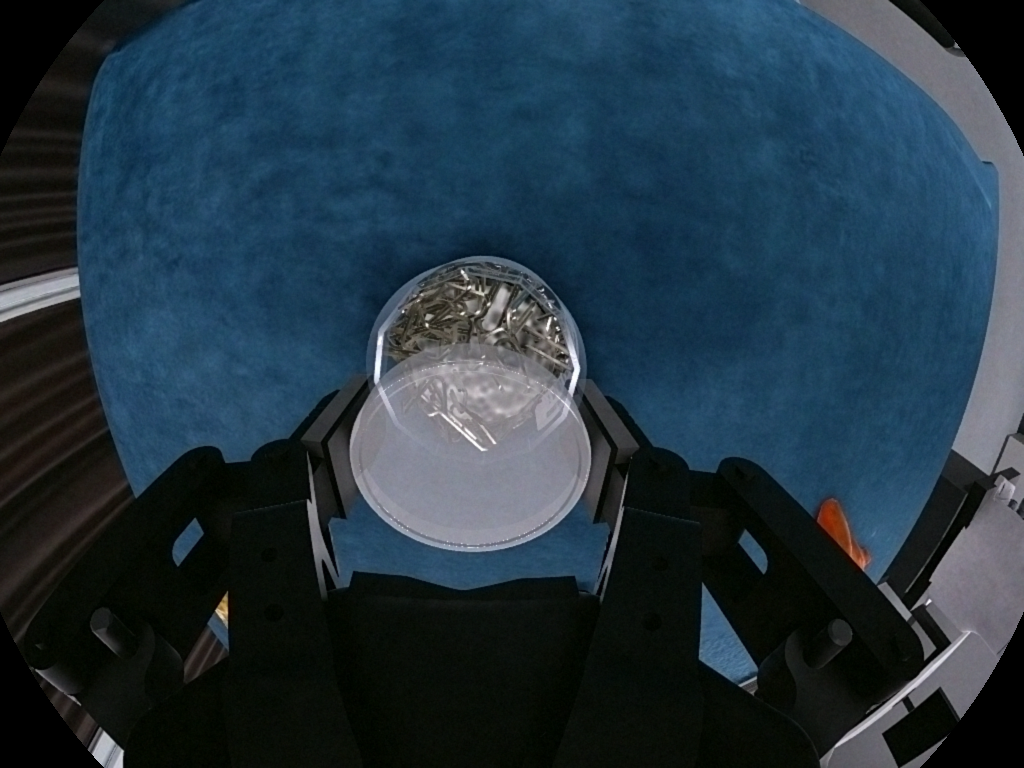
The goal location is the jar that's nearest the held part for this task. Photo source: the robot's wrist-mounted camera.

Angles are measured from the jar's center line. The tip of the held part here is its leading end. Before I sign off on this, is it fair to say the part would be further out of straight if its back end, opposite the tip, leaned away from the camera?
Yes

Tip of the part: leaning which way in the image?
Left

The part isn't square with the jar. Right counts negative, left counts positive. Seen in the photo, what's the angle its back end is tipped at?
-4°

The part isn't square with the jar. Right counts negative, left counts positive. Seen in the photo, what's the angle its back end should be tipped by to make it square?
4°

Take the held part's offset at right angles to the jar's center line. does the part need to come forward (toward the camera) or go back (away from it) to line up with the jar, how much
forward, 18.7 mm

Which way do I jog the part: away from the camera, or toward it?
toward
